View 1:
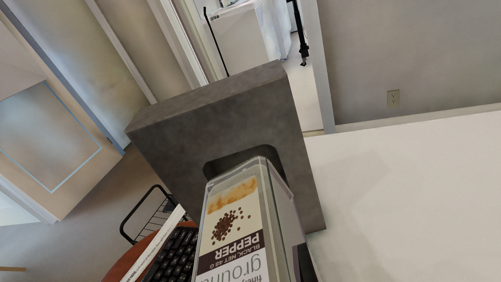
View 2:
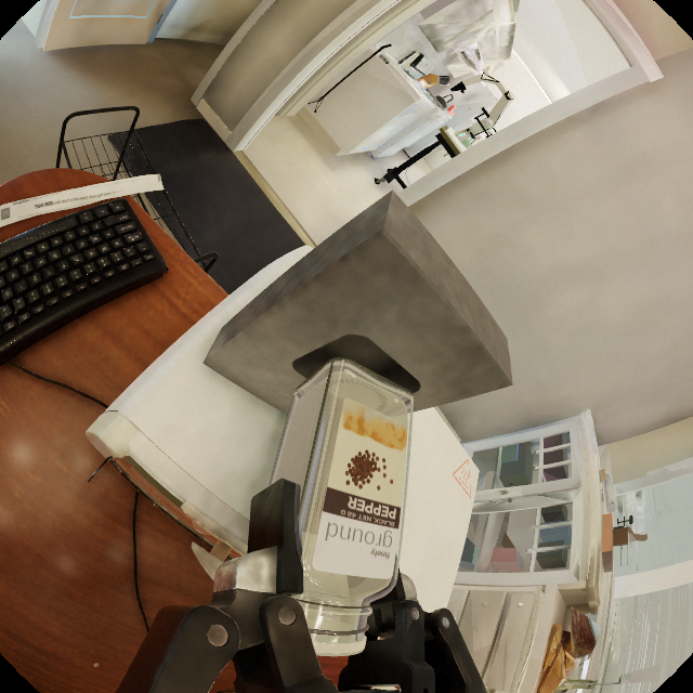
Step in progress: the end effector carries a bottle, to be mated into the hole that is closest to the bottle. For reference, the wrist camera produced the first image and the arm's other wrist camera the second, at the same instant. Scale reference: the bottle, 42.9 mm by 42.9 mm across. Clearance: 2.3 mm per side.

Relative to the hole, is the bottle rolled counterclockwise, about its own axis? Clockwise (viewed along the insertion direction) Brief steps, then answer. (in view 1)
Across its leading end, its midline runs from (222, 203) to (280, 174)
Matched to the hole, that would run from (218, 198) to (283, 179)
So it's rolled about 12° counterclockwise
=> Yes
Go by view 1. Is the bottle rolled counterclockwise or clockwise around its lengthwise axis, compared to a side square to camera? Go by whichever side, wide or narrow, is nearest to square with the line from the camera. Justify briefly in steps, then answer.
Across its leading end, its midline runs from (222, 203) to (280, 174)
Square to the camera, that would run from (216, 192) to (284, 186)
So it's rolled about 27° counterclockwise
=> Counterclockwise
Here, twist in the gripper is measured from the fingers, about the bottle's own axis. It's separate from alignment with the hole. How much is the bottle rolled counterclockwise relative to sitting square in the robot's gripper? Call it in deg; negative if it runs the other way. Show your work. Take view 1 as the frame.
Across its leading end, its midline runs from (222, 203) to (280, 174)
Square in the fingers, that would run from (219, 199) to (282, 178)
So it's rolled about 9° counterclockwise
=> 9
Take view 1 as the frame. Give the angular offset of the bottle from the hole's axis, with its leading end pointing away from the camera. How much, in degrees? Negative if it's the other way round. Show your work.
If it were straight, the bottle would be seen about 46° from end-on
It's seen about 42° from end-on
Its tail end leans 46 - 42 = 4° towards the camera, so its leading end points away from the camera
=> 4
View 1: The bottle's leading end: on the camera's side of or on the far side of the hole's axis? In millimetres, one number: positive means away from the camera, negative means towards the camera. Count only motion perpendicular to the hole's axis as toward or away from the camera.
0.2
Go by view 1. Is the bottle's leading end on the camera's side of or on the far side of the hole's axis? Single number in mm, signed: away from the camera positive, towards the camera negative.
0.2
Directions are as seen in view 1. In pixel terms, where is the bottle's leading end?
(250, 189)
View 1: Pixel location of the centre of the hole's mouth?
(248, 180)
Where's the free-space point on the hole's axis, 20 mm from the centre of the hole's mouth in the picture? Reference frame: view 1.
(250, 204)
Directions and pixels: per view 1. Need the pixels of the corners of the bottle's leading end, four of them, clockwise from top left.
(201, 181), (263, 149), (295, 195), (239, 221)
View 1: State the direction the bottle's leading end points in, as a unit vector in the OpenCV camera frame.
[-0.06, -0.51, 0.86]
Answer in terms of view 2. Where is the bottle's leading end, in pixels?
(352, 392)
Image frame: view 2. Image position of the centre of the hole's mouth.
(355, 376)
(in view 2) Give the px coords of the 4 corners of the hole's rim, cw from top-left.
(285, 364), (357, 328), (428, 389), (353, 409)
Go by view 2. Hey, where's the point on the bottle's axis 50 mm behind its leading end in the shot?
(333, 502)
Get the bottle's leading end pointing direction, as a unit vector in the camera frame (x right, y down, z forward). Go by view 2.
[0.16, -0.76, 0.63]
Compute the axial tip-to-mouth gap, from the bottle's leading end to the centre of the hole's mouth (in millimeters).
7.6 mm
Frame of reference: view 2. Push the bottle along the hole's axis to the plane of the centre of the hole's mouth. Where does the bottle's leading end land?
(355, 378)
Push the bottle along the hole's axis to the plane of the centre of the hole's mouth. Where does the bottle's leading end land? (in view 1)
(249, 180)
